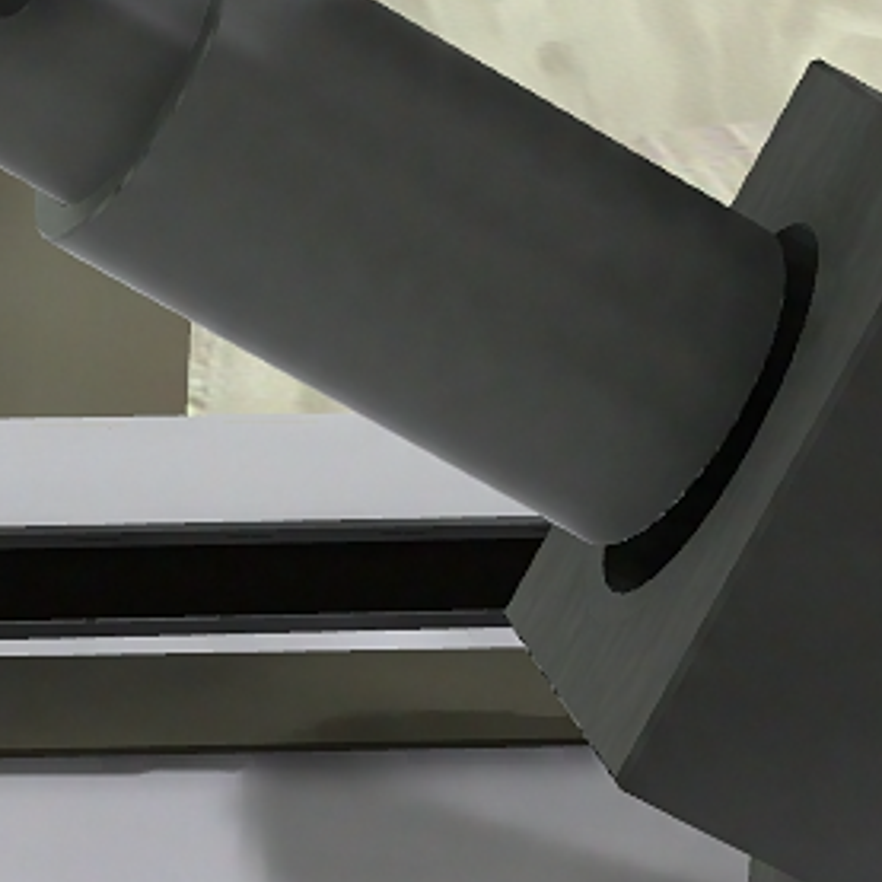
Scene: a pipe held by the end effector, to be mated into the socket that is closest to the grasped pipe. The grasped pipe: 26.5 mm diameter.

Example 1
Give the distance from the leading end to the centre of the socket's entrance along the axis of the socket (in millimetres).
2.6 mm
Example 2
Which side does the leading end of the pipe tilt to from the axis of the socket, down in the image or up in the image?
down
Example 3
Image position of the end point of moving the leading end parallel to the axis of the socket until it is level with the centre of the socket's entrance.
(710, 403)
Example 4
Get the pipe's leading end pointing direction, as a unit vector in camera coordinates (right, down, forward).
[0.81, 0.47, 0.35]
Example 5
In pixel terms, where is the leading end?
(680, 387)
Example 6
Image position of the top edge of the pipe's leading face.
(769, 230)
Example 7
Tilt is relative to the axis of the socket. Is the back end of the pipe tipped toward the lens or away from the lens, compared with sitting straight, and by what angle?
Toward the lens, 7°
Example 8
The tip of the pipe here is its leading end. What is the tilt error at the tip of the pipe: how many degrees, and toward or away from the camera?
7° away from the camera
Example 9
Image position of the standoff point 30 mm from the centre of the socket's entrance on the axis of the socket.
(356, 221)
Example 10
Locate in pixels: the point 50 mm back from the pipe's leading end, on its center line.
(109, 61)
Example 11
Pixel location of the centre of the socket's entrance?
(709, 407)
